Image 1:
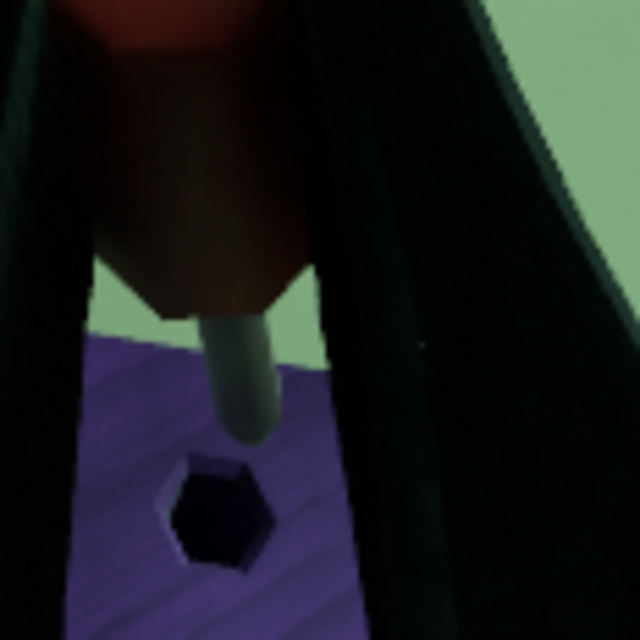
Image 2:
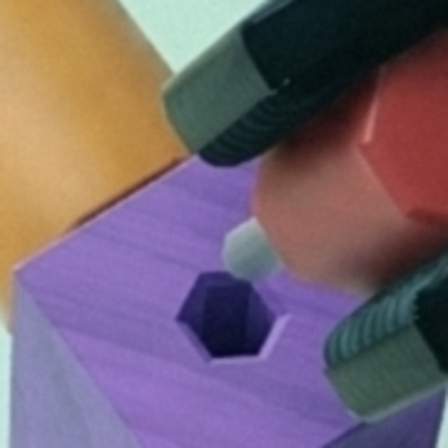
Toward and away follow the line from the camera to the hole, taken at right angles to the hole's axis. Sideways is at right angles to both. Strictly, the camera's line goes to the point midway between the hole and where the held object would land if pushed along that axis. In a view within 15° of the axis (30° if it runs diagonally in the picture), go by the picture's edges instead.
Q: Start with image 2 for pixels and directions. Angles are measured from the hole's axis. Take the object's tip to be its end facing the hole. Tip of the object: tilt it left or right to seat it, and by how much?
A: Right by 16°
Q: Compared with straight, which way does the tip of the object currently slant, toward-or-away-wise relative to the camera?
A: Away from the camera
